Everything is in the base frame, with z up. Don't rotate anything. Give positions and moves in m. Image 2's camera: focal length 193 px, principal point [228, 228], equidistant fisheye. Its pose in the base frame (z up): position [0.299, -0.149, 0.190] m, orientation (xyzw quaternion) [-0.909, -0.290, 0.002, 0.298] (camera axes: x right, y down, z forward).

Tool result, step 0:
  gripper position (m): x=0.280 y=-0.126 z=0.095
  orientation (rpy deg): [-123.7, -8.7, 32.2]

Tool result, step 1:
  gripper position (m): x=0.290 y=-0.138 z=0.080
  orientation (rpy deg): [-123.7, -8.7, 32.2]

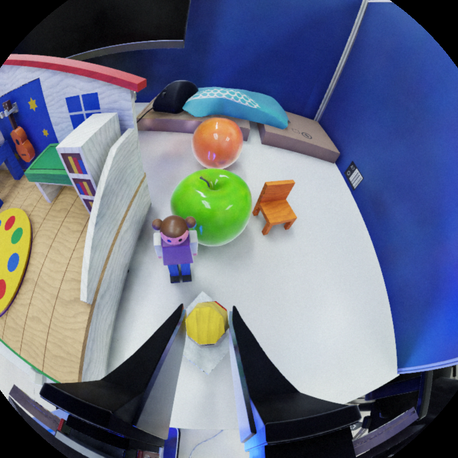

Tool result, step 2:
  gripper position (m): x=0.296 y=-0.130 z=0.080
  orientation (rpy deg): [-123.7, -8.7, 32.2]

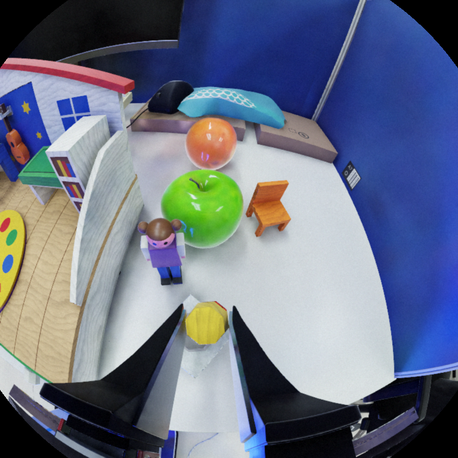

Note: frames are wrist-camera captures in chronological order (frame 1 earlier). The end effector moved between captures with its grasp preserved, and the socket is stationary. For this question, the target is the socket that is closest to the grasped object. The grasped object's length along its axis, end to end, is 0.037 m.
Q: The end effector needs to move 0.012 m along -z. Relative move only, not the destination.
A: x=0.000 y=0.000 z=-0.012

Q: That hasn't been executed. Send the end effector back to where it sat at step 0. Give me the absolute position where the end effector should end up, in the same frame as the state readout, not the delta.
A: x=0.280 y=-0.126 z=0.095

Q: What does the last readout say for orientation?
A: [-123.7, -8.7, 32.2]
